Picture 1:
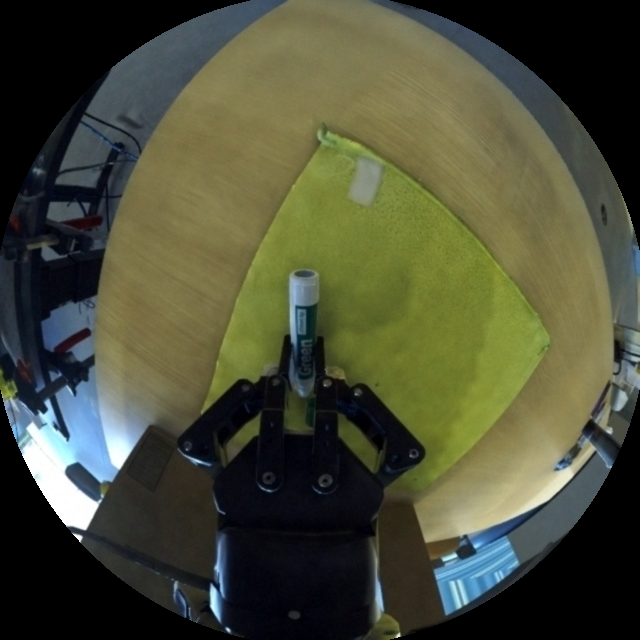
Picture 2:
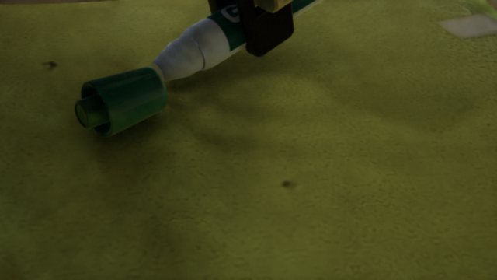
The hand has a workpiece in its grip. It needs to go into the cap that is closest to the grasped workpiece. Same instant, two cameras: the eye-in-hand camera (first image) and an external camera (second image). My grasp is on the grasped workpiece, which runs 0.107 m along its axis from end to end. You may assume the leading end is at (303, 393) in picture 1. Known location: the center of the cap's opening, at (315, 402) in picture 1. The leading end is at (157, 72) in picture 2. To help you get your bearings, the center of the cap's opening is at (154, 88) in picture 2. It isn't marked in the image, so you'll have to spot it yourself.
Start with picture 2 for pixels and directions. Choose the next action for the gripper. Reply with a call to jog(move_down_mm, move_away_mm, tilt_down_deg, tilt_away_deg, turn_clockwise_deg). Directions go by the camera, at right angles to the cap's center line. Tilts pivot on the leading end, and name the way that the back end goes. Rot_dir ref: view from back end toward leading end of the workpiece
jog(5.1, -9.0, 10, 8, 0)
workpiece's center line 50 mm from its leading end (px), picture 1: (303, 349)
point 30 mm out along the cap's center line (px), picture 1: (316, 374)
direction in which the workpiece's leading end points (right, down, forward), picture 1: [-0.04, 0.85, 0.53]
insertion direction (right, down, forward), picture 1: [-0.03, 0.95, 0.32]
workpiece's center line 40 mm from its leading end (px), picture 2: (237, 26)
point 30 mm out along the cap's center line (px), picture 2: (219, 64)
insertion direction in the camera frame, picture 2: [-0.73, 0.36, -0.58]
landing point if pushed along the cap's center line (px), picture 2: (137, 79)
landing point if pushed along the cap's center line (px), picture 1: (303, 401)
